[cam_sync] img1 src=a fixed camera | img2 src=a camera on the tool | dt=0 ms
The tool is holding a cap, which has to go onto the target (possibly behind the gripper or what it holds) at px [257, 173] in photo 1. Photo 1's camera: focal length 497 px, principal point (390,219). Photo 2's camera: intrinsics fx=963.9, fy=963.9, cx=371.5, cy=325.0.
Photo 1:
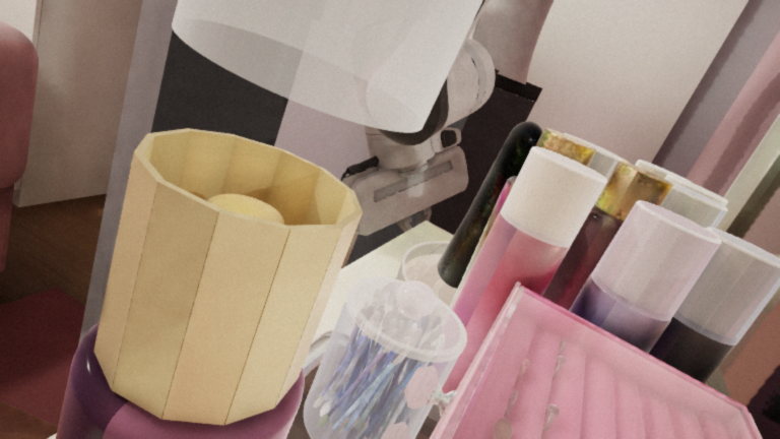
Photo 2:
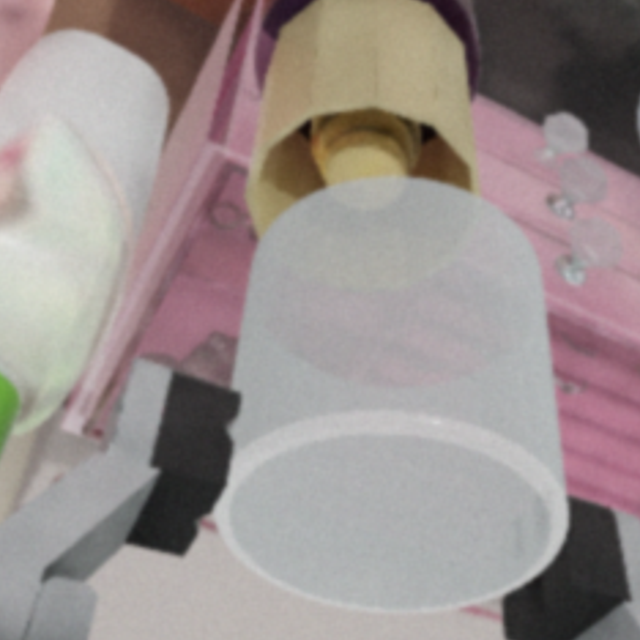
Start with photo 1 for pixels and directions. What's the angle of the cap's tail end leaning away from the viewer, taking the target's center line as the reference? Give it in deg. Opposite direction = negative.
-2.1

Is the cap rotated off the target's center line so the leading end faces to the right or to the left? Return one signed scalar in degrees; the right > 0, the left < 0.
-2.6

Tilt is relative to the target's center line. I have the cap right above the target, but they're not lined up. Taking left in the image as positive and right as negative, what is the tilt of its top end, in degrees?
-2.6°

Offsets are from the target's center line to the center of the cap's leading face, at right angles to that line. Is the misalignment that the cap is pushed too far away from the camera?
Yes

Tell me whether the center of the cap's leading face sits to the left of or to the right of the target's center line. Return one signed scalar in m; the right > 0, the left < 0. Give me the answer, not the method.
0.0034

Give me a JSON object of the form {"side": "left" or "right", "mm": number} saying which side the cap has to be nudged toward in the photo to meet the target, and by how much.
{"side": "left", "mm": 3.4}
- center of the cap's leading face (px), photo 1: (307,74)
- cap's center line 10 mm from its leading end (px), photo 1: (325,23)
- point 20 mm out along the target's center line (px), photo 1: (287,73)
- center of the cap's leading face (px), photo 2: (395,292)
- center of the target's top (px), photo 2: (365,205)
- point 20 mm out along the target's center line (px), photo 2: (362,277)
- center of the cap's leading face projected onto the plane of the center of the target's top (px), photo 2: (394,218)
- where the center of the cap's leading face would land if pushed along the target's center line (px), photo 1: (277,170)
